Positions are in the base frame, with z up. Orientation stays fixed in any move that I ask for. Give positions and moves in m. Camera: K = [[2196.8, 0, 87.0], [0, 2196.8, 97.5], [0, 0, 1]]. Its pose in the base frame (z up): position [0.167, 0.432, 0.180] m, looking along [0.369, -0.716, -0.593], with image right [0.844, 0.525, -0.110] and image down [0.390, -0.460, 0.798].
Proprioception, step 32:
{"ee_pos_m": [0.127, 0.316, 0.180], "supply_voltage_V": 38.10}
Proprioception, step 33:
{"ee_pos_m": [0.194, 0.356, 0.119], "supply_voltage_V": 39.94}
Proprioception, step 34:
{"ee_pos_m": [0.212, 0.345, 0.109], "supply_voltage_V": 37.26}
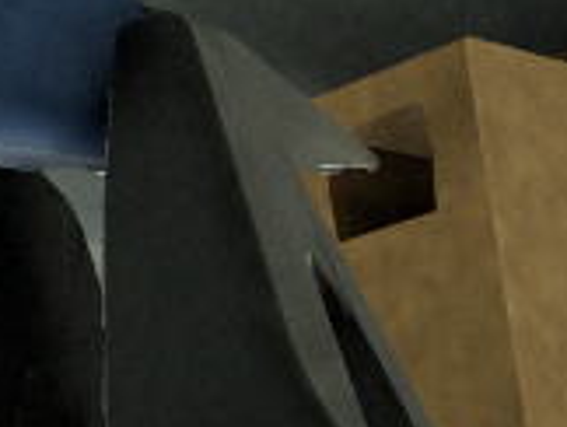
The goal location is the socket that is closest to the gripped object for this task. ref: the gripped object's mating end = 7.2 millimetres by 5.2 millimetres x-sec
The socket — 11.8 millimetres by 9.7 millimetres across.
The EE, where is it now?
[0.212, 0.345, 0.109]

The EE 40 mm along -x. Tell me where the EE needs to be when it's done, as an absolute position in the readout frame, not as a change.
[0.172, 0.345, 0.109]

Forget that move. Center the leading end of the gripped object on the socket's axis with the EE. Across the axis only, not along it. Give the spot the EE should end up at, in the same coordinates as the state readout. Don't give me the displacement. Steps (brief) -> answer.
Now at [0.212, 0.345, 0.109]
Move by [-0.001, -0.003, -0.001]
x: 0.212 - 0.001 = 0.211
y: 0.345 - 0.003 = 0.342
z: 0.109 - 0.001 = 0.108
=> [0.211, 0.342, 0.108]
